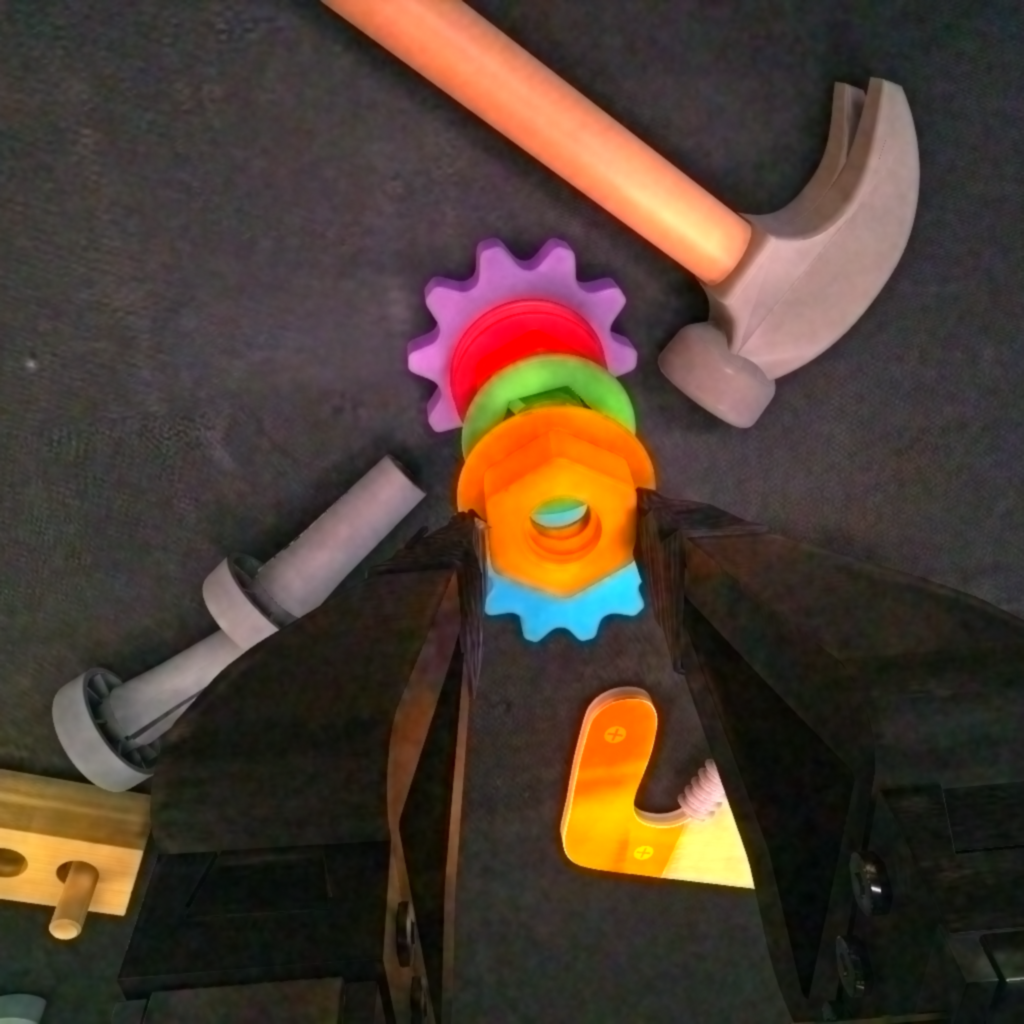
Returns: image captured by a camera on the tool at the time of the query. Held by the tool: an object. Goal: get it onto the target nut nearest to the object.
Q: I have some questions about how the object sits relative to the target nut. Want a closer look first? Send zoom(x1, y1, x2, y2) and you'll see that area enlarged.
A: zoom(310, 240, 690, 620)
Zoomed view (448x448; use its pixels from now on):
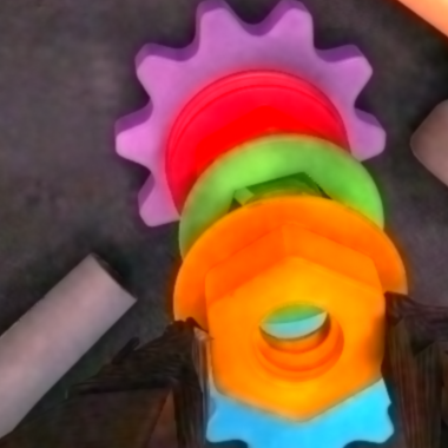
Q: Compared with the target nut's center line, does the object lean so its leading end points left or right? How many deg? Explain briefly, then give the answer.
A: Leading end at (290, 299)
10 mm back along its center line: (296, 335)
If it were straight, that would be at (301, 333)
The difference has a component of 5.5 px left
At about 7.16 px/mm, that's 5.5 / 7.16 = 0.8 mm
Its back end leans asin(0.8 / 10) = 5° that way, so its leading end points right
Answer: Right, 5°
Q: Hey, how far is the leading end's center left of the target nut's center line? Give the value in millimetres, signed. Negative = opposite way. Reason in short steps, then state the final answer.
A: Leading end at (290, 299), target nut at (283, 235)
Gap along the axis ≈ 22.2 mm
Pushed straight on, it lands at (268, 235)
Its miss has a component of 13.6 px left
Scale that way ≈ 6.02 px/mm
Offset = 13.6 / 6.02 = 2.3 mm
Answer: 2.3
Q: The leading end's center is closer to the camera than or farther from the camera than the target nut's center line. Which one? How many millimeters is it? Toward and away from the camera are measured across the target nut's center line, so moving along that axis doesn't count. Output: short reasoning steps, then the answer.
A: Leading end at (290, 299), target nut at (283, 235)
Gap along the axis ≈ 22.2 mm
Pushed straight on, it lands at (268, 235)
Its miss has a component of 4.6 px closer to the camera
Scale that way ≈ 5.38 px/mm
Offset = 4.6 / 5.38 = 0.9 mm
Answer: Closer, 0.9 mm
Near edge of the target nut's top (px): (251, 142)
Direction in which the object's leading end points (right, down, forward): [-0.04, -0.52, 0.86]
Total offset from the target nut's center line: 2.4 mm
